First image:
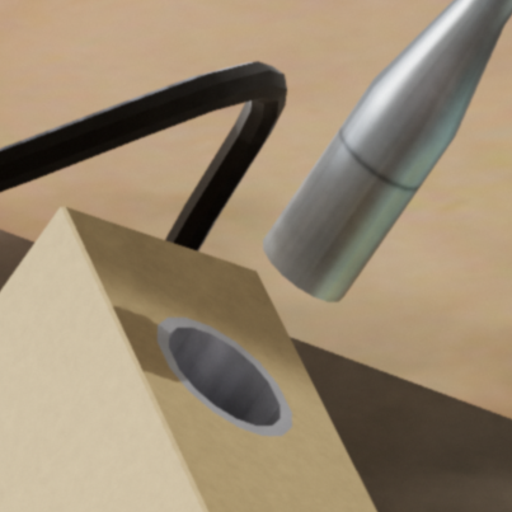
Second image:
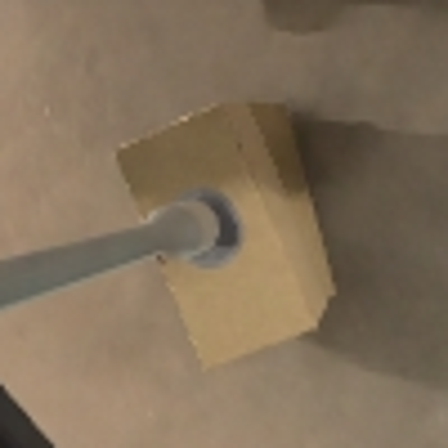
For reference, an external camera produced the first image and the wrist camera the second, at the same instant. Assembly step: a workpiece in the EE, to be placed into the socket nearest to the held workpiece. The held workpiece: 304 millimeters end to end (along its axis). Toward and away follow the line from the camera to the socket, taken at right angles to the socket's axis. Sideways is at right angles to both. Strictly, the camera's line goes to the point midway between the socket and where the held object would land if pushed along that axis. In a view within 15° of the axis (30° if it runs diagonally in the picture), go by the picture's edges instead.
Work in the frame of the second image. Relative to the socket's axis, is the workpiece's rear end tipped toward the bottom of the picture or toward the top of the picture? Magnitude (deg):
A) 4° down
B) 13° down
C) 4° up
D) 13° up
C
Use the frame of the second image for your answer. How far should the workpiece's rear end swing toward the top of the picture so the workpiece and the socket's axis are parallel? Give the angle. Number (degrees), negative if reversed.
-4
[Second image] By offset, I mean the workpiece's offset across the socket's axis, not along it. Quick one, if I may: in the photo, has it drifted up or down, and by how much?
Up, 2.8 mm
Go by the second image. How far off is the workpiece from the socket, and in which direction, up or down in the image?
2.8 mm up
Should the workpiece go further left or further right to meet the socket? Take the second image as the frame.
left
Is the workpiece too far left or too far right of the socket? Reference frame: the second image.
right
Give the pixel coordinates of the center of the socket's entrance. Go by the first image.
[224, 376]
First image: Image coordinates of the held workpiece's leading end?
[302, 270]
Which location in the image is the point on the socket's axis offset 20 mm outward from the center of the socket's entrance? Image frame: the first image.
[299, 274]
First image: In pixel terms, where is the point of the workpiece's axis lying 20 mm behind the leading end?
[375, 160]
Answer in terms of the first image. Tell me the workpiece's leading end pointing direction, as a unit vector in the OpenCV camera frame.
[-0.50, 0.79, 0.37]
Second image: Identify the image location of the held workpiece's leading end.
[195, 226]
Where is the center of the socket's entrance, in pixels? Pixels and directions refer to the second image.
[205, 228]
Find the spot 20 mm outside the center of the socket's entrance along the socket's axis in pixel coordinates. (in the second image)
[193, 236]
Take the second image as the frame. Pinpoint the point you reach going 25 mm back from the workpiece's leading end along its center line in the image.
[174, 230]
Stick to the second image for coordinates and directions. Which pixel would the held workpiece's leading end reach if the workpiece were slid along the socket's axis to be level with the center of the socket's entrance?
[208, 219]
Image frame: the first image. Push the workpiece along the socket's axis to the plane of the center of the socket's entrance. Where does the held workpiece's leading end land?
[229, 369]
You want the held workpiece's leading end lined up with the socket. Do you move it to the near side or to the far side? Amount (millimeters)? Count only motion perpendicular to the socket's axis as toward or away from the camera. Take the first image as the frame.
near side, 2.9 mm
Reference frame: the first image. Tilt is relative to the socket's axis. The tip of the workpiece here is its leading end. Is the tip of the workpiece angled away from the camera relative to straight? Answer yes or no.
no
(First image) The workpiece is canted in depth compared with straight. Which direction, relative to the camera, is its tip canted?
Toward the camera
